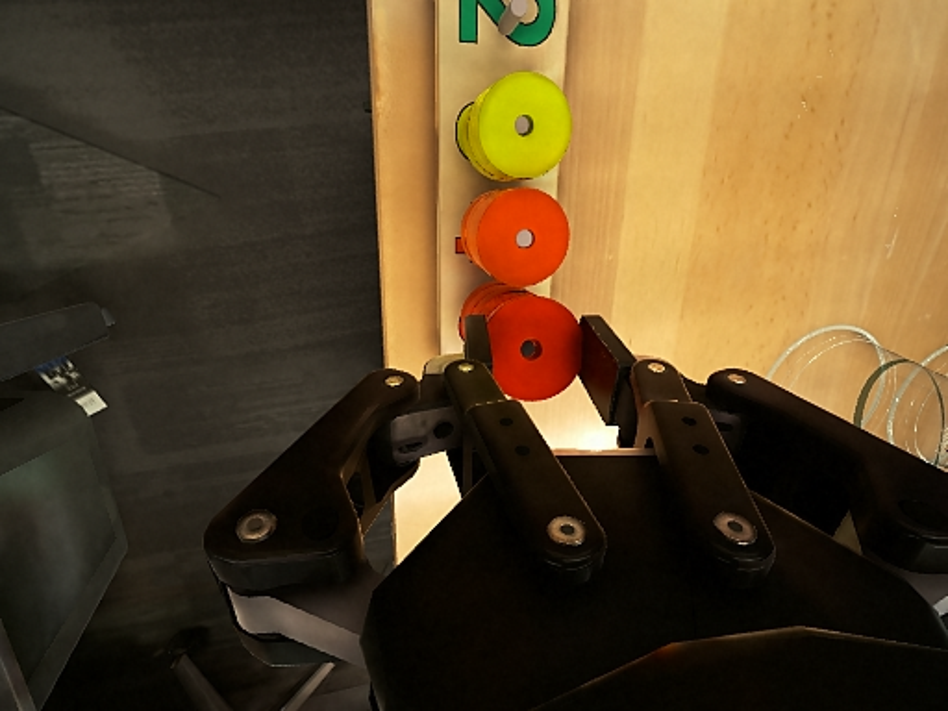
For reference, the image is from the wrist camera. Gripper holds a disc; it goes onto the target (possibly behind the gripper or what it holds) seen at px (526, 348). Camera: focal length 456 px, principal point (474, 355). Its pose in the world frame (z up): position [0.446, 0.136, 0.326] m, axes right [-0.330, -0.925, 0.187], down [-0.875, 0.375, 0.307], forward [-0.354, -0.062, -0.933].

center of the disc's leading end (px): (527, 347)
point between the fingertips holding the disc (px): (529, 338)
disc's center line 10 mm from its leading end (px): (532, 349)
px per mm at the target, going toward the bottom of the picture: 2.5
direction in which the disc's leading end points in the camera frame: [-0.06, -0.10, 0.99]
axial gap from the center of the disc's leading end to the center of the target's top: 8.2 mm
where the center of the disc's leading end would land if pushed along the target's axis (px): (521, 340)
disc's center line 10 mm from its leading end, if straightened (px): (536, 355)

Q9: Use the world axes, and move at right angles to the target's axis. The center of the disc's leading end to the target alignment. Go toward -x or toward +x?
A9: -x

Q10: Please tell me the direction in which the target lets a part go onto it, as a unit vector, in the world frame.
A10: [0.00, 0.00, -1.00]

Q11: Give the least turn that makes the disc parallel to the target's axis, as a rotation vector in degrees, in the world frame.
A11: [2, -14, 0]

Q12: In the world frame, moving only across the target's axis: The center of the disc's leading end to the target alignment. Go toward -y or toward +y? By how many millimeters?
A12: 1.0 mm -y

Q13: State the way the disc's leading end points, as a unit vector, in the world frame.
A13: [-0.25, -0.04, -0.97]

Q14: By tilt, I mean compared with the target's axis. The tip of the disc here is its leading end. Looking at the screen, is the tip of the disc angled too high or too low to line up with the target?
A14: Too low

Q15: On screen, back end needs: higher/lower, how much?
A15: Lower, 13°

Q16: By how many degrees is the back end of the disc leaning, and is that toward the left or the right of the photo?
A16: 7°, toward the left.

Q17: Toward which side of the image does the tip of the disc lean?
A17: Right

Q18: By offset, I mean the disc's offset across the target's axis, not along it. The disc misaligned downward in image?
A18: No
